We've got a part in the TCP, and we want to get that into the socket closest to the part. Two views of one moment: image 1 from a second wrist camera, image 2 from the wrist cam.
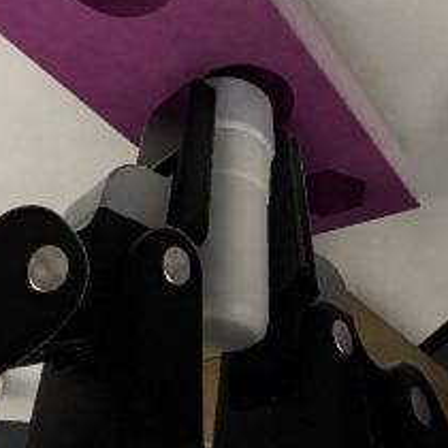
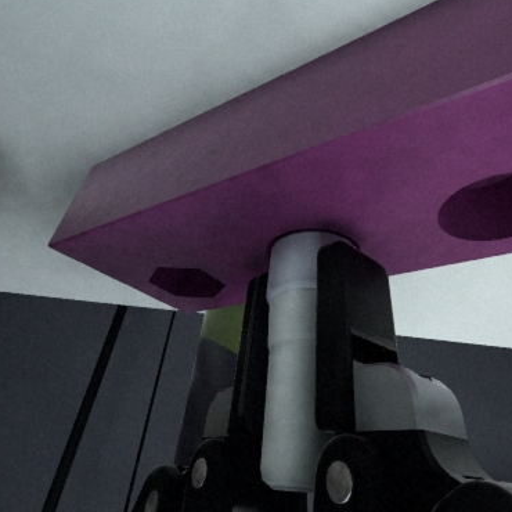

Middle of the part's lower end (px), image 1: [225, 109]
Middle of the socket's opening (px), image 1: [242, 102]
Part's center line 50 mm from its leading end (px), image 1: [213, 326]
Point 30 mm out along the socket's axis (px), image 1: [241, 205]
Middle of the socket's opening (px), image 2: [313, 254]
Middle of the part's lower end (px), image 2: [314, 254]
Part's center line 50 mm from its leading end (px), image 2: [308, 480]
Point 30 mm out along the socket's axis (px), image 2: [311, 362]
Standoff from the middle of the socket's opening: 0.25 cm
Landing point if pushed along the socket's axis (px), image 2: [314, 246]
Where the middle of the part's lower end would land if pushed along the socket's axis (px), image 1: [225, 102]
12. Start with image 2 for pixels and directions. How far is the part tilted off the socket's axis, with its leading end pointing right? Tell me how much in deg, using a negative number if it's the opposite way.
1
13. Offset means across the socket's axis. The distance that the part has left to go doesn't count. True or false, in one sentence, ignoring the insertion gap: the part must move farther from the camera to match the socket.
True, it must move farther from the camera.
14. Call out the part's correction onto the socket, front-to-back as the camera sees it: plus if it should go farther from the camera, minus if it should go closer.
+4.5 mm
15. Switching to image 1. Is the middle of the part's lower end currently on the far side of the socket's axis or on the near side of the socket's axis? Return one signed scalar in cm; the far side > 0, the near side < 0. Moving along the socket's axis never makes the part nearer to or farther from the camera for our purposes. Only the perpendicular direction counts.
0.00
